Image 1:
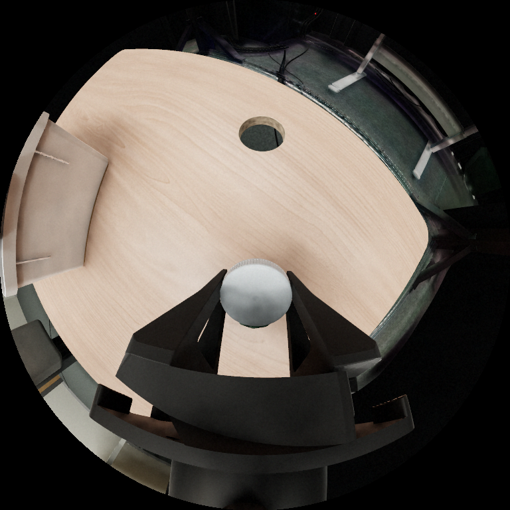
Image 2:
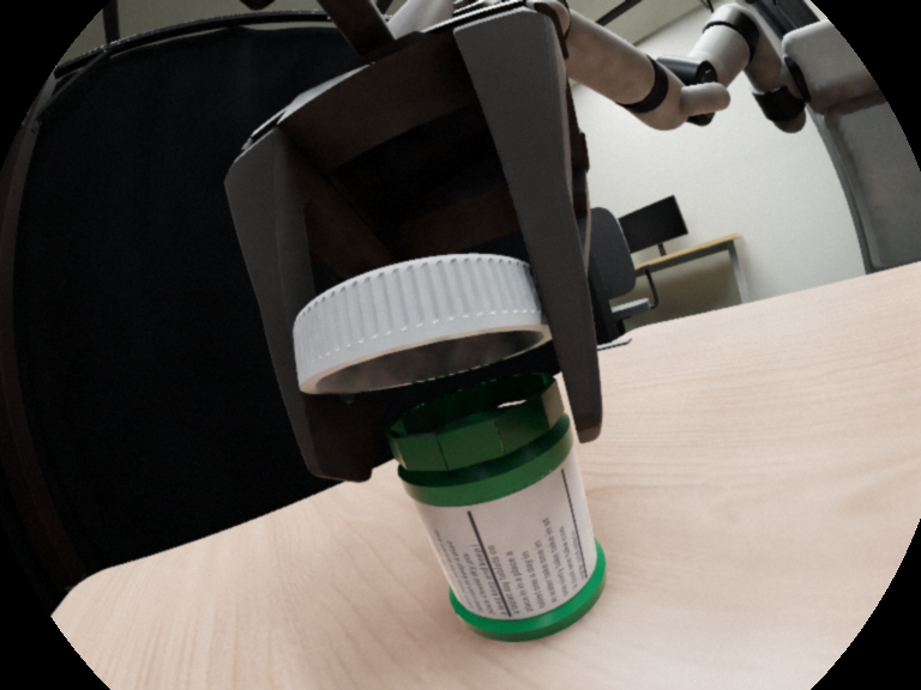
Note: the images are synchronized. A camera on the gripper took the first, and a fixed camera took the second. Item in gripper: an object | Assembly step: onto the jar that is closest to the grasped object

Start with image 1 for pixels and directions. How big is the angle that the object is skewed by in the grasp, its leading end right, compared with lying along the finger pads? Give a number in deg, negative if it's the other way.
0
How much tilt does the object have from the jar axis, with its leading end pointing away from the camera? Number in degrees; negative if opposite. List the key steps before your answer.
Leading end at [256, 290]
10 mm back along its center line: [255, 299]
If it were straight, that would be at [256, 296]
The difference has a component of 3.8 px farther from the camera
At about 1.73 px/mm, that's 3.8 / 1.73 = 2.2 mm
Its rear end leans asin(2.2 / 10) = 13° that way, so its leading end points closer to the camera
Answer: -13
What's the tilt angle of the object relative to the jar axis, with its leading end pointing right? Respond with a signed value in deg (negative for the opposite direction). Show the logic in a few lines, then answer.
Leading end at [256, 290]
10 mm back along its center line: [255, 299]
If it were straight, that would be at [256, 296]
The difference has a component of 0.3 px left
At about 1.84 px/mm, that's 0.3 / 1.84 = 0.2 mm
Its rear end leans asin(0.2 / 10) = 1° that way, so its leading end points right
Answer: +1
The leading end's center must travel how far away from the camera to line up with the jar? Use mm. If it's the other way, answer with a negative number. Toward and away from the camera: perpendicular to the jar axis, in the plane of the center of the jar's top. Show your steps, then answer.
Image 1: leading end at [256, 290], jar at [255, 305]
Image 2: leading end at [430, 367], jar at [469, 400]
Let g be the gap along the axis, d the offset away from image 1's camera, and s the offset to the right in image 1
s ≈ 0.4 mm
In image 1 it looks -9.0 mm out along the axis: 0.36 g + 0.93 d = -9.0
In image 2 it looks 6.9 mm out along the axis: 0.98 g + 0.19 d + 0.06 s = 6.9
Solving: g = 9.6 mm, d = -13.4 mm
Answer: +13.4
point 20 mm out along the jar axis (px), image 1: [255, 318]
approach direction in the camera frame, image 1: [0.01, -0.08, 1.00]
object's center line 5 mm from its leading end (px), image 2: [424, 336]
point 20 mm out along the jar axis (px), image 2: [438, 304]
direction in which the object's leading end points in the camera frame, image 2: [0.23, 0.96, -0.18]
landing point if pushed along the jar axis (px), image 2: [449, 423]
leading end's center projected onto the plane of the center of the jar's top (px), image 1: [256, 286]
